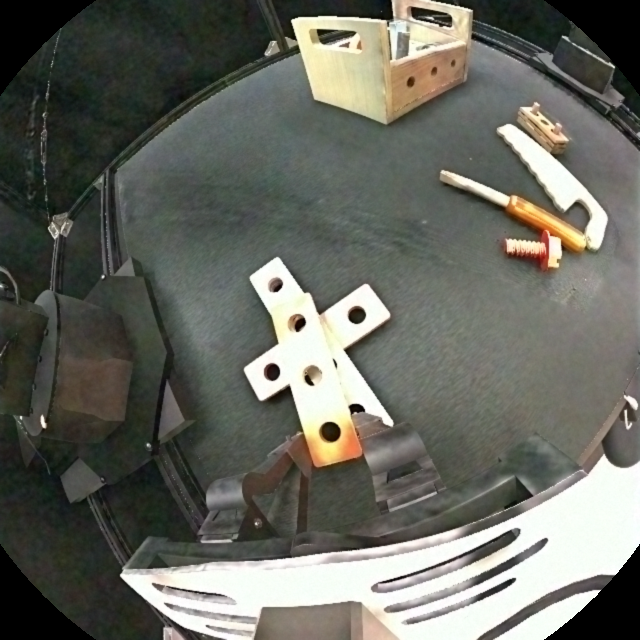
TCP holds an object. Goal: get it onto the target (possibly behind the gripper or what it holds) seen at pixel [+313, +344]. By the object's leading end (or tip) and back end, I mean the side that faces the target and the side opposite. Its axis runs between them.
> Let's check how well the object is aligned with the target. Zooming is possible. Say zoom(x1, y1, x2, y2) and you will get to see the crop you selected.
zoom(130, 210, 510, 590)
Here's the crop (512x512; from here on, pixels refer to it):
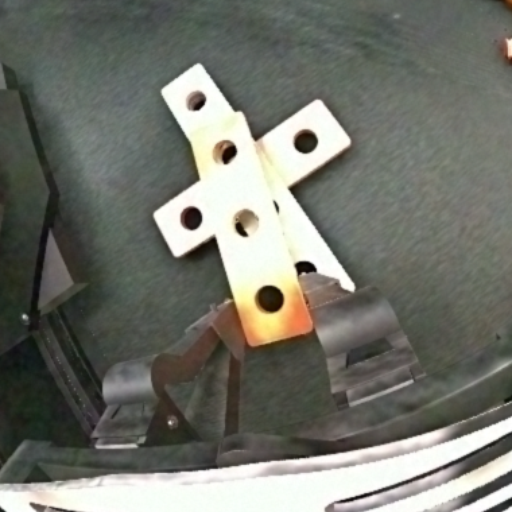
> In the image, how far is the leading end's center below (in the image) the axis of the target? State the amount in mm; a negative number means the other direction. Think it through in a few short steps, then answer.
Leading end at (247, 225), target at (246, 180)
Gap along the axis ≈ 7.8 mm
Pushed straight on, it lands at (251, 225)
Its miss has a component of 45.3 px down in the image
Scale that way ≈ 2.03 px/mm
Offset = 45.3 / 2.03 = 22.3 mm
Answer: +22.3
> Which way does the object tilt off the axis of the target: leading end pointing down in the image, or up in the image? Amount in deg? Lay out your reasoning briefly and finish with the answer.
Leading end at (247, 225)
10 mm back along its center line: (241, 222)
If it were straight, that would be at (242, 223)
The difference has a component of 1.5 px up in the image
At about 2.27 px/mm, that's 1.5 / 2.27 = 0.7 mm
Its back end leans asin(0.7 / 10) = 4° that way, so its leading end points down in the image
Answer: 4° down
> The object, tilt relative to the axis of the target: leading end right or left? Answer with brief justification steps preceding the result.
Leading end at (247, 225)
10 mm back along its center line: (241, 222)
If it were straight, that would be at (242, 223)
The difference has a component of 0.7 px left
At about 2.22 px/mm, that's 0.7 / 2.22 = 0.3 mm
Its back end leans asin(0.3 / 10) = 2° that way, so its leading end points right
Answer: Right
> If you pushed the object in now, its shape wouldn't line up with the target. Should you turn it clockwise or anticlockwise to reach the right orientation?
Turn it anticlockwise.
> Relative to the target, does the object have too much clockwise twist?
Yes.
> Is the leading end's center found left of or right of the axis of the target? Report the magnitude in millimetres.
2.3 mm right
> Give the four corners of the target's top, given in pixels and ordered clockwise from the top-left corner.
(158, 90), (199, 61), (358, 289), (306, 324)
